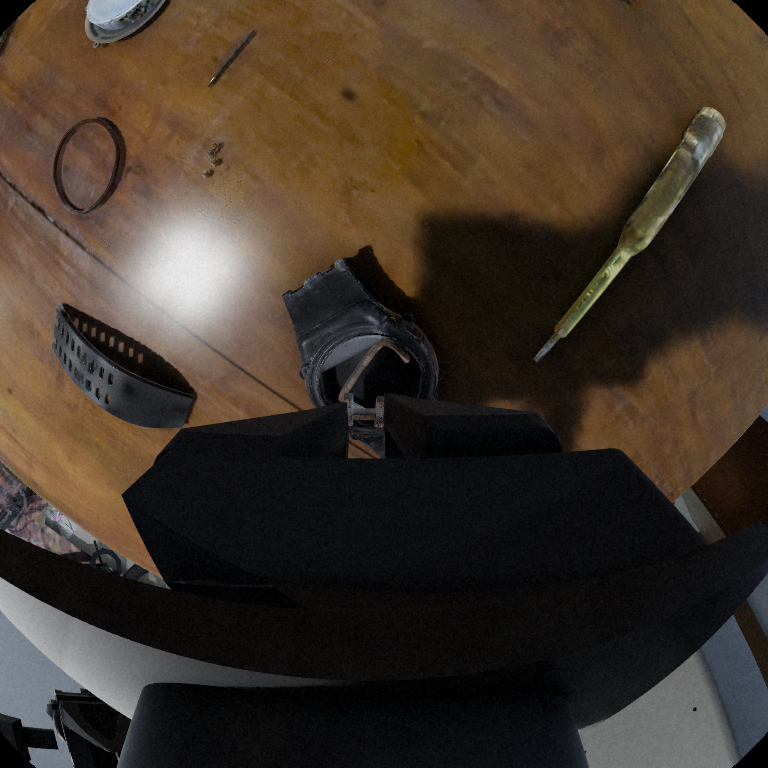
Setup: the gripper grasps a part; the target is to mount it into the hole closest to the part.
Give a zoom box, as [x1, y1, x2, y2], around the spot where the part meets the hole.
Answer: [270, 280, 460, 470]
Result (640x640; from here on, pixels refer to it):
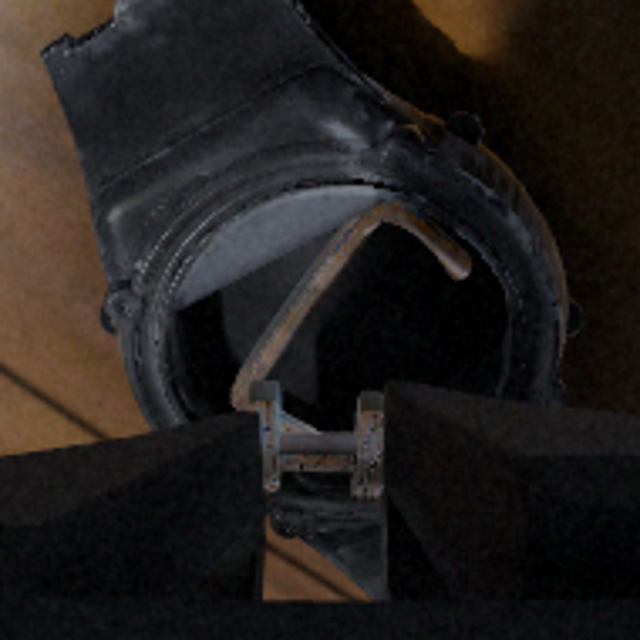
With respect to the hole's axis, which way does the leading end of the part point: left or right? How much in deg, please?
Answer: 0 degrees
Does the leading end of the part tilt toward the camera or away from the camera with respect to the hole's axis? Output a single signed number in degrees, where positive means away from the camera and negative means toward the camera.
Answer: -7
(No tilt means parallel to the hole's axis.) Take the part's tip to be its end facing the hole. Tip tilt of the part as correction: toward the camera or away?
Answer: As correction, the tip should be tilted 7° away from the camera.
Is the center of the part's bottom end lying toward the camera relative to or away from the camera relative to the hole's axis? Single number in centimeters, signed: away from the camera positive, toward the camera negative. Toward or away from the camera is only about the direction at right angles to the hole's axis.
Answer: 0.7
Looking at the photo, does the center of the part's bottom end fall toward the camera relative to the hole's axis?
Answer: no
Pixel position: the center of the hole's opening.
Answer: (340, 356)
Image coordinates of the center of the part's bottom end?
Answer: (318, 431)
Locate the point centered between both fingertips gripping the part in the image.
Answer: (323, 455)
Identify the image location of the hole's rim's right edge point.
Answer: (515, 360)
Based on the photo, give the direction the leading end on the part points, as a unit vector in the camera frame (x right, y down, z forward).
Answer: [-0.03, -0.60, 0.80]
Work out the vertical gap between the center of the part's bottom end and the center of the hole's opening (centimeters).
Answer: 0.4 cm
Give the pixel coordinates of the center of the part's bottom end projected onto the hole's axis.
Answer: (340, 375)
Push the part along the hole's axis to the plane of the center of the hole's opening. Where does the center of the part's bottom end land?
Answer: (318, 411)
